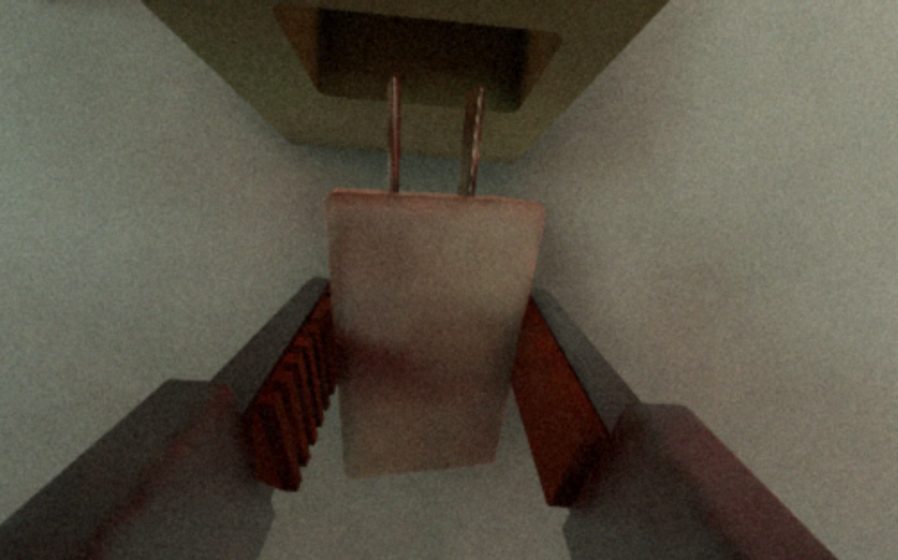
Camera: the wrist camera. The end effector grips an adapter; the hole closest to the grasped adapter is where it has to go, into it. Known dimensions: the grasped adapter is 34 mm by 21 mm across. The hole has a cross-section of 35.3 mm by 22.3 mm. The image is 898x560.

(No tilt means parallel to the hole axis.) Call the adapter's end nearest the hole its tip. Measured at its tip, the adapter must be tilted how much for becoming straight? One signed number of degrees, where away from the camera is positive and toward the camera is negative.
+12°
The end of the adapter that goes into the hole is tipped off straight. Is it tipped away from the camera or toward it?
toward
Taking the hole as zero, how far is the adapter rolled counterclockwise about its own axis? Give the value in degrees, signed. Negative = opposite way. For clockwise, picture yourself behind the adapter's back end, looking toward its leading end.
-11
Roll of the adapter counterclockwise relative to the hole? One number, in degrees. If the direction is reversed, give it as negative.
-11
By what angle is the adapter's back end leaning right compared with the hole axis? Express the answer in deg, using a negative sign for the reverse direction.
1
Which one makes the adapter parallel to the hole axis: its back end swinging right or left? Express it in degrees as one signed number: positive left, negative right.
1
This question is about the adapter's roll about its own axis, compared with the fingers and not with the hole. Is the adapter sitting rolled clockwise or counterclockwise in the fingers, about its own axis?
clockwise
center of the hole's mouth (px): (419, 70)
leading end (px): (436, 82)
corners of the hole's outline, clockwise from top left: (266, 2), (568, 33), (516, 114), (320, 95)
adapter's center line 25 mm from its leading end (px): (426, 254)
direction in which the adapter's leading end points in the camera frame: [0.06, -0.88, -0.47]
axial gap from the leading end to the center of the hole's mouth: 1.3 mm
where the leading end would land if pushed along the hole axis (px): (437, 72)
